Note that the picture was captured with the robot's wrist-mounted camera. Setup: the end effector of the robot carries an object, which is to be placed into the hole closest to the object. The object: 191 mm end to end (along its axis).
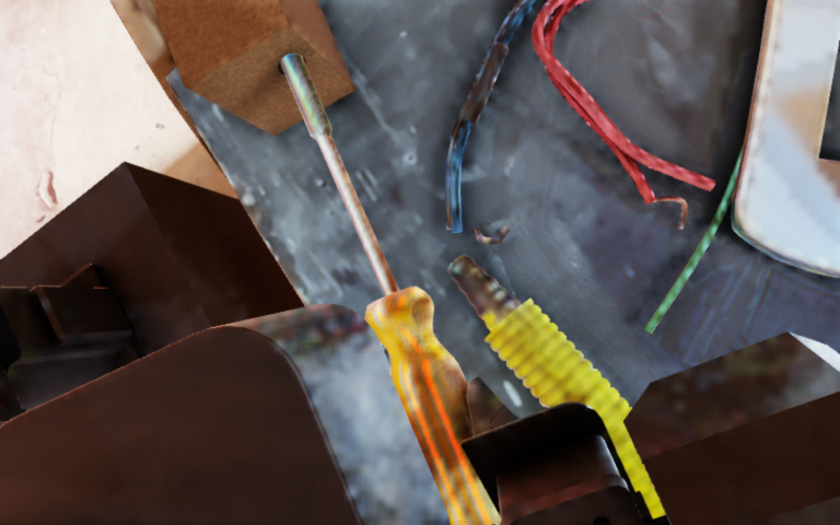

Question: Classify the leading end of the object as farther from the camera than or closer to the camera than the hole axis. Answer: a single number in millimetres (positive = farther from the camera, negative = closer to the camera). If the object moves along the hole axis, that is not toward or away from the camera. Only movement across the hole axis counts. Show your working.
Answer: Leading end at (290, 59), hole at (292, 65)
Gap along the axis ≈ 1.9 mm
Pushed straight in, it lands at (289, 55)
Its miss has a component of 10.3 px closer to the camera
Scale that way ≈ 1.51 px/mm
Offset = 10.3 / 1.51 = 6.8 mm
Answer: -6.8
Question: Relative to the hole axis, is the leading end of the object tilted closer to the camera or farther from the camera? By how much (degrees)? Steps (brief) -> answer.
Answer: If it were straight, the object would be seen about 57° from end-on
It's seen about 58° from end-on
Its tail end leans 58 - 57 = 1° farther from the camera, so its leading end points closer to the camera
Answer: closer, 1°
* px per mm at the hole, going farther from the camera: 1.5
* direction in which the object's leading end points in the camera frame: [-0.39, -0.91, 0.15]
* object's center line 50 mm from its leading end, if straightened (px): (338, 175)
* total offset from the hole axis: 6.9 mm
